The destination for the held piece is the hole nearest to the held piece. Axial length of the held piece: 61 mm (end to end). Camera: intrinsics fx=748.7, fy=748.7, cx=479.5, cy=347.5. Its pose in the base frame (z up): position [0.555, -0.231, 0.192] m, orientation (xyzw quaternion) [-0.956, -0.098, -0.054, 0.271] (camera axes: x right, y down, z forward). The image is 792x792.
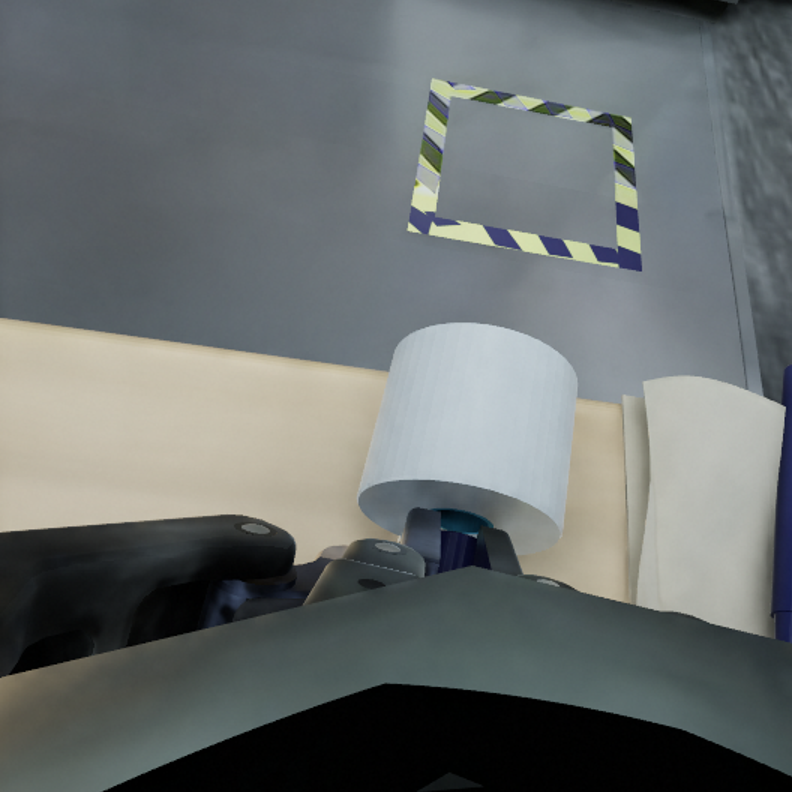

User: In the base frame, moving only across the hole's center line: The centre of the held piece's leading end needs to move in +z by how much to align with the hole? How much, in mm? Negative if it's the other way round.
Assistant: -2.9
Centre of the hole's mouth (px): (458, 521)
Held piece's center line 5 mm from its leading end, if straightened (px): (450, 563)

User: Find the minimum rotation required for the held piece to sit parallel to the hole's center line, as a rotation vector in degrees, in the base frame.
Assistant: [-2, 0, 0]

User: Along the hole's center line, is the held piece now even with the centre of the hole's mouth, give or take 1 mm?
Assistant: No
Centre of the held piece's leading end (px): (455, 539)
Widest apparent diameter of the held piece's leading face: 57 px
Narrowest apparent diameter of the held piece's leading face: 15 px
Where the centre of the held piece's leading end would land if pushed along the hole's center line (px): (459, 517)

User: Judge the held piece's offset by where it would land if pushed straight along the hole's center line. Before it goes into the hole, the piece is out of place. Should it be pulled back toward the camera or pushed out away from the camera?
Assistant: Pushed out

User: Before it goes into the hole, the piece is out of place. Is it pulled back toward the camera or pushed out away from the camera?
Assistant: Pulled back
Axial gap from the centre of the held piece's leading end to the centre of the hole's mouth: 4.8 mm
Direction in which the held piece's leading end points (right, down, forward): [0.16, -0.85, 0.50]
